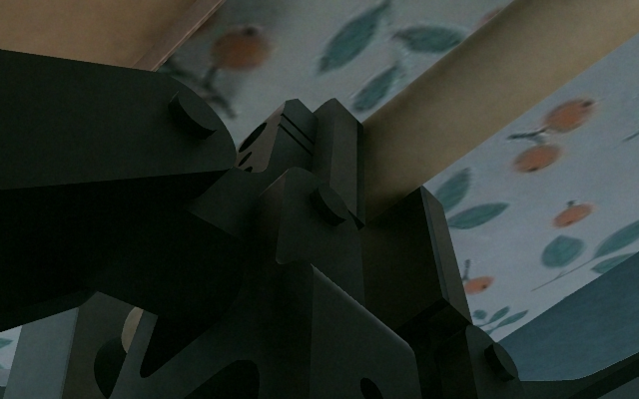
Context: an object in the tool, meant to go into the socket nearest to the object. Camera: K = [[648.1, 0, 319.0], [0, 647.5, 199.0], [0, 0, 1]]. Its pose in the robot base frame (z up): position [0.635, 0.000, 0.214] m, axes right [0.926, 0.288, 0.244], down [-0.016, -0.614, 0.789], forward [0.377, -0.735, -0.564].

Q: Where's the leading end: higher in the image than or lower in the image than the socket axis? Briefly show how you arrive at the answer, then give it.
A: Leading end at (140,342), socket at (131,373)
Gap along the axis ≈ 5.1 mm
Pushed straight in, it lands at (128,351)
Its miss has a component of 18.8 px up in the image
Scale that way ≈ 4.26 px/mm
Offset = 18.8 / 4.26 = 4.4 mm
Answer: higher
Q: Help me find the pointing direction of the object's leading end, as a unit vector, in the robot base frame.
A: [-0.48, -0.88, -0.01]
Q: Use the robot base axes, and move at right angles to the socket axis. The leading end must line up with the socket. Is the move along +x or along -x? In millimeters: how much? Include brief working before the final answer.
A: Move down in the image ≈ 4.4 mm, along [0.55, -0.29, 0.78]
Move farther from the camera ≈ -3.3 mm, along [0.69, -0.37, -0.62]
x: 4.4 × 0.55 + -3.3 × 0.69 = 0.1 mm
Answer: +x, 0.1 mm
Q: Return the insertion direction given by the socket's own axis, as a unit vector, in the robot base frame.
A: [-0.47, -0.88, 0.00]
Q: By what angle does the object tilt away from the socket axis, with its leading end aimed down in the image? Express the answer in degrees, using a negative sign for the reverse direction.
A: -1
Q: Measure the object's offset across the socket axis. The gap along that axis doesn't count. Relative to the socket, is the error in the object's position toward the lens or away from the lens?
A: Away from the lens
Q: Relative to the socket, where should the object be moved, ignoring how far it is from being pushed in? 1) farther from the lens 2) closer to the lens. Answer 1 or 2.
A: 2
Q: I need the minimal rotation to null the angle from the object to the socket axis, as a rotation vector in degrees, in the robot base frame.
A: [-1, 0, 0]
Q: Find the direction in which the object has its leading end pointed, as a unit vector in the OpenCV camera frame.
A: [-0.70, 0.54, 0.47]
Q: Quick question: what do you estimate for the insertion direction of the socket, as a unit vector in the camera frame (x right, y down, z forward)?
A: [-0.69, 0.55, 0.47]
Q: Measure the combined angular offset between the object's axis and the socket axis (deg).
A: 1°
